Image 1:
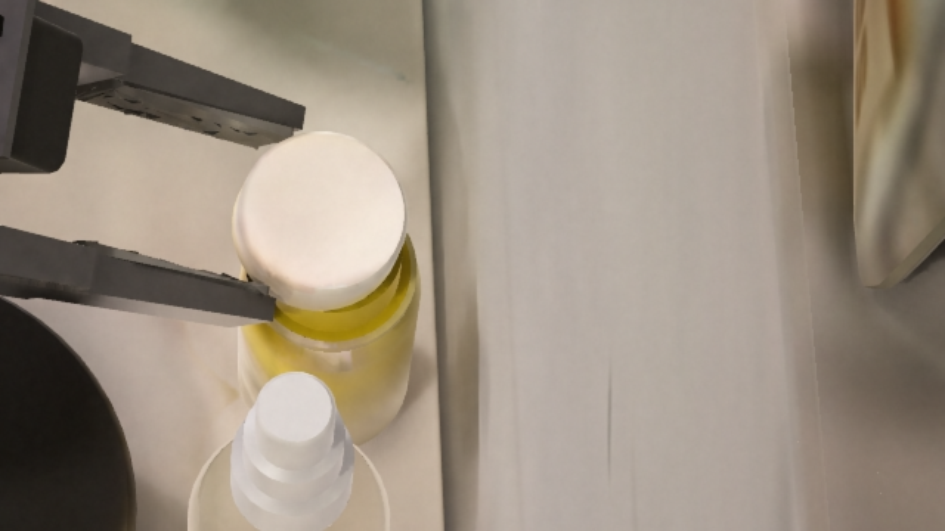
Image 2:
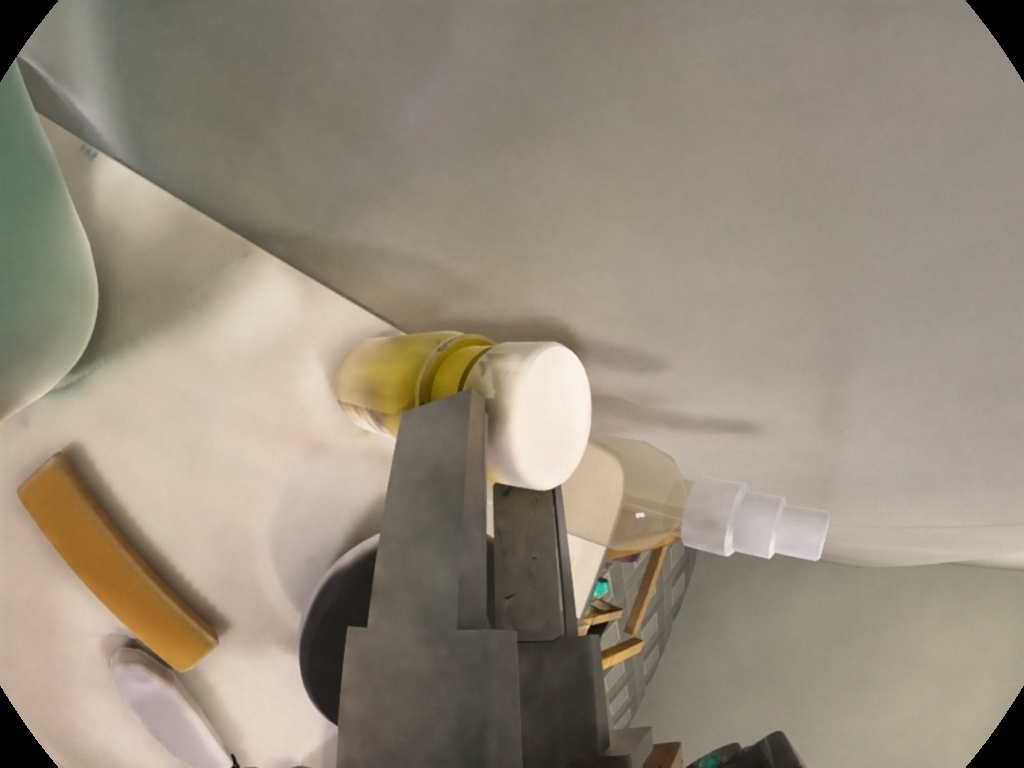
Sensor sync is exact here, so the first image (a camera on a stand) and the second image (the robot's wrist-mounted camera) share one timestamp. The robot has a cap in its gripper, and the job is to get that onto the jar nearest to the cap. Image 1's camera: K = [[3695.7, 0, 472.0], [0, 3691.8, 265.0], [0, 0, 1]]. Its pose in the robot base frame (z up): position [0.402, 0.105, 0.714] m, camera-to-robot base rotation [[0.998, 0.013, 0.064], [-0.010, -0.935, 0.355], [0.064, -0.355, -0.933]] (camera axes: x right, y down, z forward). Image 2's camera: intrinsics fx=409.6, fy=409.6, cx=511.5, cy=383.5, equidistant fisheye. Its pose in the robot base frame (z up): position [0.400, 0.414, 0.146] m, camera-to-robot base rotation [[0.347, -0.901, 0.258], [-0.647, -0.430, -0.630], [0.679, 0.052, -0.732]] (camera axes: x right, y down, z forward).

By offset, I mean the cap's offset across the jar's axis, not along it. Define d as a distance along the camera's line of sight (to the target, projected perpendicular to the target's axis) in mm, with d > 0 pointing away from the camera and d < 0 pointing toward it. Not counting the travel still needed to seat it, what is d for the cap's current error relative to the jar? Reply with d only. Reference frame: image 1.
1
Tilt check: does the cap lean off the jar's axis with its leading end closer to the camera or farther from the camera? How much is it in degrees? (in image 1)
farther, 7 degrees
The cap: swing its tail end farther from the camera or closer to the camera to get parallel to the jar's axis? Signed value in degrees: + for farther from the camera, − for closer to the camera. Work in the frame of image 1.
7
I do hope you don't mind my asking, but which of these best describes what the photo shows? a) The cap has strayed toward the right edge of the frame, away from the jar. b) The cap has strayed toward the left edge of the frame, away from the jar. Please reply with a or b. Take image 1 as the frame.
b
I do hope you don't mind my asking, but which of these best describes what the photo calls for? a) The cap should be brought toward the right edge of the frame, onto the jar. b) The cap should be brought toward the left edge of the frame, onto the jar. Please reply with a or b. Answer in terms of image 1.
a
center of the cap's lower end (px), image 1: (316, 229)
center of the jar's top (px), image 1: (333, 247)
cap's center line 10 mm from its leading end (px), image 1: (322, 216)
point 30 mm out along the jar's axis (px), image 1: (338, 186)
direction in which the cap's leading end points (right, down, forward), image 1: [-0.16, 0.23, 0.96]
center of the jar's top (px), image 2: (500, 399)
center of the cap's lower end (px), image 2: (506, 412)
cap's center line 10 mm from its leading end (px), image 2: (543, 415)
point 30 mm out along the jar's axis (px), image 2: (605, 412)
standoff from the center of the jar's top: 5 mm
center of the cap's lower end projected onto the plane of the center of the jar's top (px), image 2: (491, 410)
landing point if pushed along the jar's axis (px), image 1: (315, 239)
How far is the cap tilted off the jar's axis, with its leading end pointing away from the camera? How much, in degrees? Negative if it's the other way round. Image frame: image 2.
-9
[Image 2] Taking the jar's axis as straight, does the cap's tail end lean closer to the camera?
no
